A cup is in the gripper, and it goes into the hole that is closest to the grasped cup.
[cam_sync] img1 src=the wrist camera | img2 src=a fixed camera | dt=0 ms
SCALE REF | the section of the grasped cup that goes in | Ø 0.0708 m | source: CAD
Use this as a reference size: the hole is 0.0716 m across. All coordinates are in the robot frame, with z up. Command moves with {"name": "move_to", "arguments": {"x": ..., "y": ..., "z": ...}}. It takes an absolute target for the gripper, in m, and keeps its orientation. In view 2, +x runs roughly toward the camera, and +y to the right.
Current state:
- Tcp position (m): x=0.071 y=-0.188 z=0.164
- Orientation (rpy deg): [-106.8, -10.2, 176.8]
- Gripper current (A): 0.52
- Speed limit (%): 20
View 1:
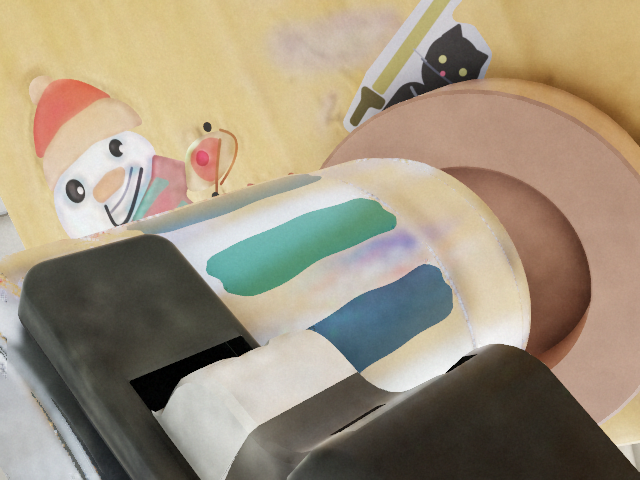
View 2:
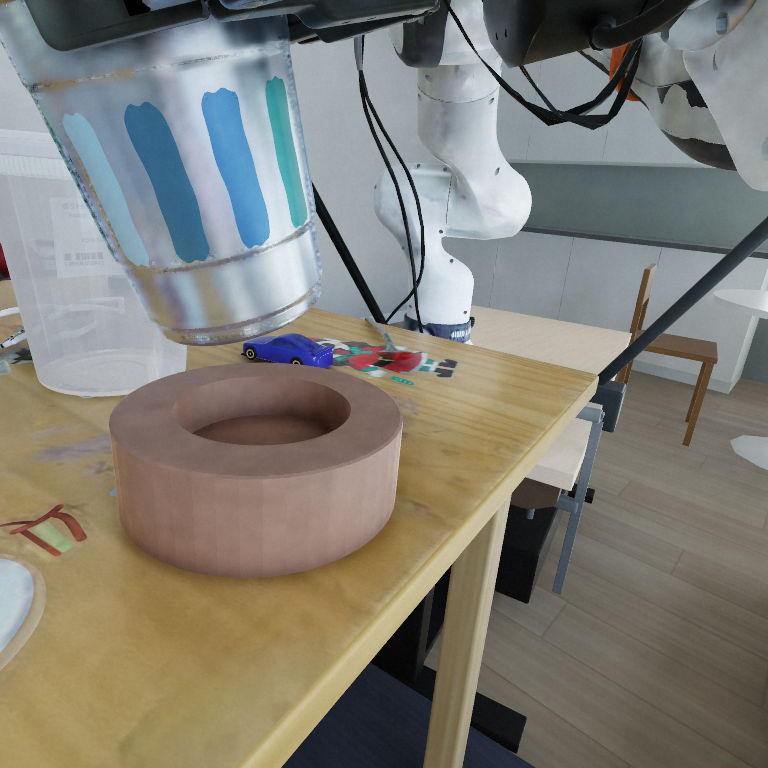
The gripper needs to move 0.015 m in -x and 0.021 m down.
{"name": "move_to", "arguments": {"x": 0.056, "y": -0.188, "z": 0.143}}
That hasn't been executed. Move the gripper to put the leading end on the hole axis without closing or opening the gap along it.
{"name": "move_to", "arguments": {"x": 0.081, "y": -0.178, "z": 0.164}}
